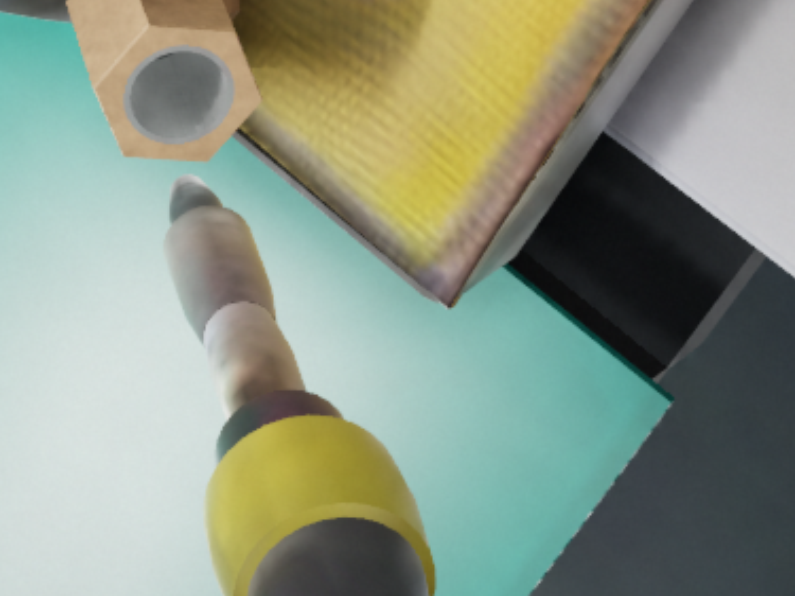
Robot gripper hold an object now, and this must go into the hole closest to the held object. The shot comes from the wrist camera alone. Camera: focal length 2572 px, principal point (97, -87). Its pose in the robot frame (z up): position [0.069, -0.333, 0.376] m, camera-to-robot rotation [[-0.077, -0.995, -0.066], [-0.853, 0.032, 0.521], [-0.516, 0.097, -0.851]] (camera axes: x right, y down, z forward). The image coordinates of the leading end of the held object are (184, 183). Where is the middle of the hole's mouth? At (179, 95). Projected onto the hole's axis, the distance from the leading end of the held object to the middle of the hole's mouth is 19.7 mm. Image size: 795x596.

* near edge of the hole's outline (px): (164, 54)
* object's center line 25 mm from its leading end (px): (221, 282)
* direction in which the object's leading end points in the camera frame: [-0.13, -0.35, 0.93]
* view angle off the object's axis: 28 degrees
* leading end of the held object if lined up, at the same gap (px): (208, 174)
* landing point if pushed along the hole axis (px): (156, 103)
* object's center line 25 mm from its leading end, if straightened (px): (225, 299)
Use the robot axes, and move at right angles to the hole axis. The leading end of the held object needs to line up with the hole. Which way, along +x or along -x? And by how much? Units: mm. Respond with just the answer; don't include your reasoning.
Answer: +x, 0.8 mm
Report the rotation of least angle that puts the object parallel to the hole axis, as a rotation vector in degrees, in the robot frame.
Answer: [1, -4, -3]
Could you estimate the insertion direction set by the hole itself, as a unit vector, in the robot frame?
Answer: [0.38, 0.58, -0.72]
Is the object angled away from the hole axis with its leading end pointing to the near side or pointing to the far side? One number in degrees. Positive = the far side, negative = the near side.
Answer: 5
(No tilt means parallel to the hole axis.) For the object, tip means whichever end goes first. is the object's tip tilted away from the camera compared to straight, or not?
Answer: yes
